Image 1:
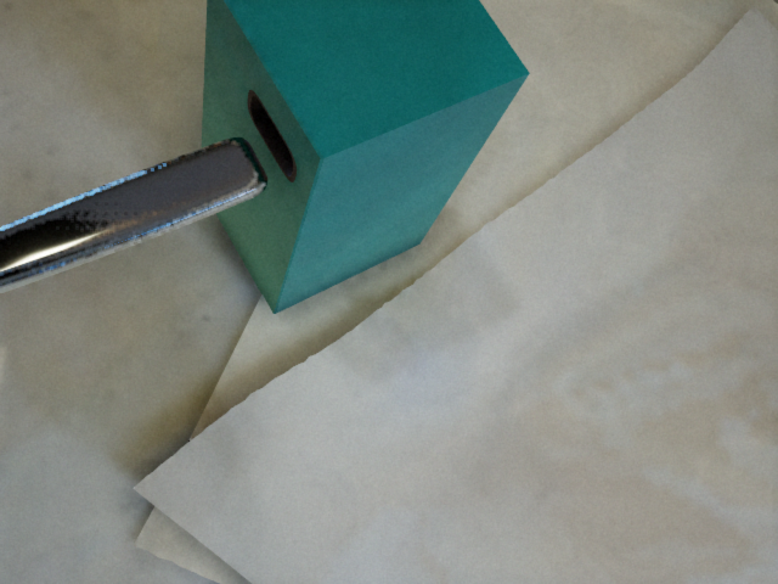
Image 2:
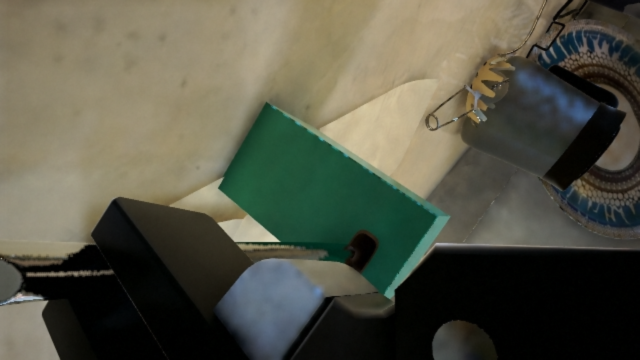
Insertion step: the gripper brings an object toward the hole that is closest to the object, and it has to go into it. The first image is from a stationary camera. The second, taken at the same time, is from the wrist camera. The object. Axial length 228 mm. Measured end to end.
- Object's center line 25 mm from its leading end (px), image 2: (317, 261)
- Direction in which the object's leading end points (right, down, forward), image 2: [0.43, 0.18, 0.88]

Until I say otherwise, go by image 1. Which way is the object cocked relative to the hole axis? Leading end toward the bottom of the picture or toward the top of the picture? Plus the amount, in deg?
Down, 1°

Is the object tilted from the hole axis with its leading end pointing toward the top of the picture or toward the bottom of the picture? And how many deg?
Down, 1°
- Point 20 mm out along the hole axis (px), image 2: (339, 260)

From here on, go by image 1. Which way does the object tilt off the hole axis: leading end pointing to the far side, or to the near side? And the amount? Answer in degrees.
Near side, 5°
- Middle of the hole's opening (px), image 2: (356, 255)
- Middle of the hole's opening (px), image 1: (271, 136)
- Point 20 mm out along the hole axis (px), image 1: (189, 168)
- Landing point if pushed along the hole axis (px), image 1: (278, 153)
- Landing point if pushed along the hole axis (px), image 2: (348, 259)
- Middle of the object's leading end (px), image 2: (344, 260)

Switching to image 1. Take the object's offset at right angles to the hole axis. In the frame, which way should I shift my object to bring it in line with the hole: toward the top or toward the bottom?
top

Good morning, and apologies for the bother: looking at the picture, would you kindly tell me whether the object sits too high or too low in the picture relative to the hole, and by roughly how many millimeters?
Too low, by 4 mm
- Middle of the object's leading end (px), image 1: (258, 161)
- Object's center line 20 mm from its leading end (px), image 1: (173, 193)
